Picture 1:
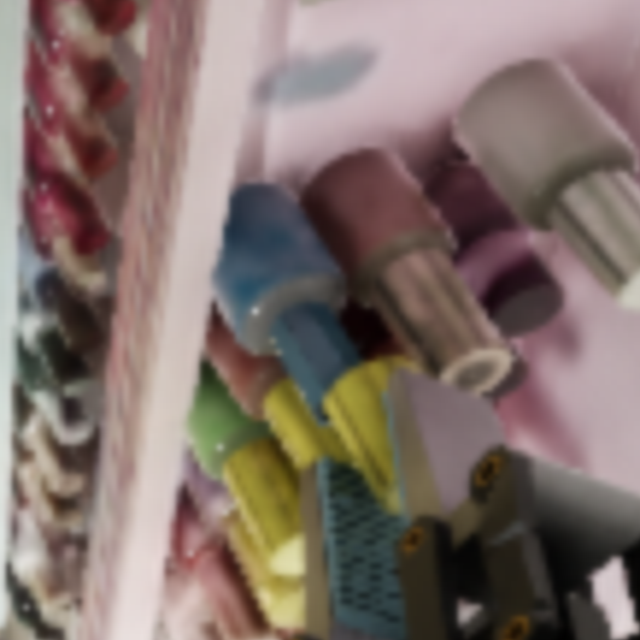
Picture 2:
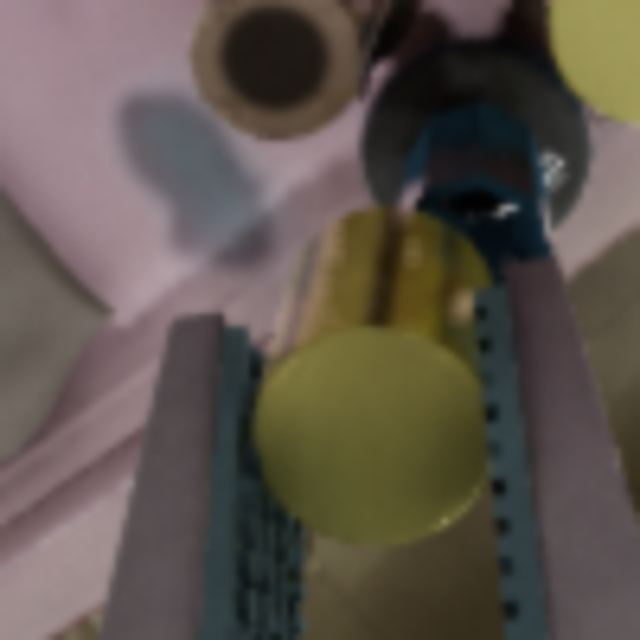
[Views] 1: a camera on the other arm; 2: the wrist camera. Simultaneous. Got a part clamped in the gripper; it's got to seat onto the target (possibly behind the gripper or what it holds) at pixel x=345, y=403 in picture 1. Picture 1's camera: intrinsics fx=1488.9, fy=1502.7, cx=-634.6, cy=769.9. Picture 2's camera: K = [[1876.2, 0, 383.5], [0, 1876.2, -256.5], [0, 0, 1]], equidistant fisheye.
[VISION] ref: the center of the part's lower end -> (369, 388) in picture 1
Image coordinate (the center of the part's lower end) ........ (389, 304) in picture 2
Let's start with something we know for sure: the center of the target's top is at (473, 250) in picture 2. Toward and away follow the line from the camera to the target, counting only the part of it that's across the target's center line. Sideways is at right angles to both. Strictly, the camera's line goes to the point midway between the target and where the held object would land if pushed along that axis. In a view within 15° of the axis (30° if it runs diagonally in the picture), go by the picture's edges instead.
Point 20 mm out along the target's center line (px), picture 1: (377, 456)
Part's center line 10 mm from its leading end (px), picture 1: (385, 415)
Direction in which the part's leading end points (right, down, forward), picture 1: [-0.03, -0.83, 0.56]
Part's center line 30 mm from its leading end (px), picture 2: (377, 417)
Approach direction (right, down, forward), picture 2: [0.05, -0.05, 1.00]
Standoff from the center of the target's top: 5.0 mm
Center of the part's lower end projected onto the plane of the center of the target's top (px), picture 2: (392, 288)
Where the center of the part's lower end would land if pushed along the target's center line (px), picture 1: (361, 375)
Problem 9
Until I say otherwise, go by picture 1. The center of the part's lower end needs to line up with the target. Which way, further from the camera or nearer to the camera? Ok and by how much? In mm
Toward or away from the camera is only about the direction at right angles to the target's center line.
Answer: Further, 7.1 mm
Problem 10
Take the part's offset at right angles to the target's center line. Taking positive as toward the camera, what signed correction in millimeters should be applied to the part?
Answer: -7.1 mm
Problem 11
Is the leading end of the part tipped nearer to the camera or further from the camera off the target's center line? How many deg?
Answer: Nearer, 1°
